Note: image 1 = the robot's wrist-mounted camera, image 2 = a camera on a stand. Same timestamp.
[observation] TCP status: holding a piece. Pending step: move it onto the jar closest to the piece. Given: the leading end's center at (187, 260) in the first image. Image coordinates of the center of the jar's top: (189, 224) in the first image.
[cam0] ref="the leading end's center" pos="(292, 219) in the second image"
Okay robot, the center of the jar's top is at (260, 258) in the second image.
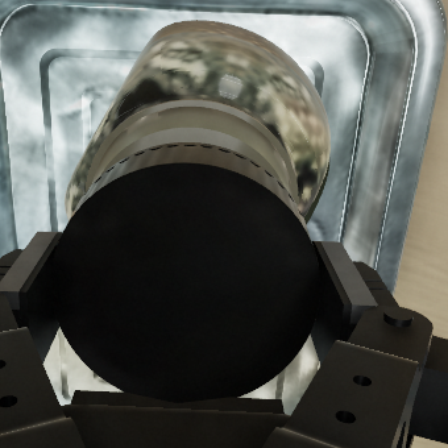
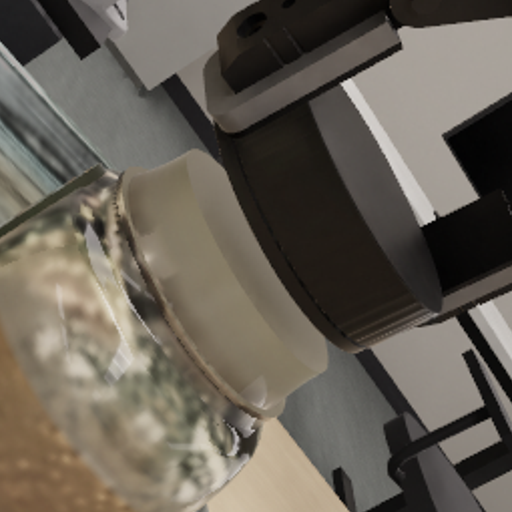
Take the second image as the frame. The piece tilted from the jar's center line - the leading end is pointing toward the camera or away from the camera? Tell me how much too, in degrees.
5 degrees away
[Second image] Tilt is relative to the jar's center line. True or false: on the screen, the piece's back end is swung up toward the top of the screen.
False
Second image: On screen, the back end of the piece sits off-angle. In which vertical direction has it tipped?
Down
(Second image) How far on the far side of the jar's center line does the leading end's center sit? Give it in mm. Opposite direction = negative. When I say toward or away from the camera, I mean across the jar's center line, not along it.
4.4
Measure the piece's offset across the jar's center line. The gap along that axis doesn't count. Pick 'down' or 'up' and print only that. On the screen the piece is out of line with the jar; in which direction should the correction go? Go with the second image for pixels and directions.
down
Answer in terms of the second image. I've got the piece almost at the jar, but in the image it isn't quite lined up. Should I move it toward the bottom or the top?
bottom
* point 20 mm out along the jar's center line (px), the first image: (186, 261)
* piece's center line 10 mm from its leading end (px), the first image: (186, 276)
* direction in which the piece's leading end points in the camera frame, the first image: [0.05, -0.33, 0.94]
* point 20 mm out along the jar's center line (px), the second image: (340, 209)
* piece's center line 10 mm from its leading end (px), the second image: (333, 198)
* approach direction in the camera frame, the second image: [-0.83, 0.51, 0.22]
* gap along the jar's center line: 9.6 mm
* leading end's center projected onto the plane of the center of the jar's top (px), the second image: (255, 242)
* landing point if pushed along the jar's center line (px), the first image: (188, 242)
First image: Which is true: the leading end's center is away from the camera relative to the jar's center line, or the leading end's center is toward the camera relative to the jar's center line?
away
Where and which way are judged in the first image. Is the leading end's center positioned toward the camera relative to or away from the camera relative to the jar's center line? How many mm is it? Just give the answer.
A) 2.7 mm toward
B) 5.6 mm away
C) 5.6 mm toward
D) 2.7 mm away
B
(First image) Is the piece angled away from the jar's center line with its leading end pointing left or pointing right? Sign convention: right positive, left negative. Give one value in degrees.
0
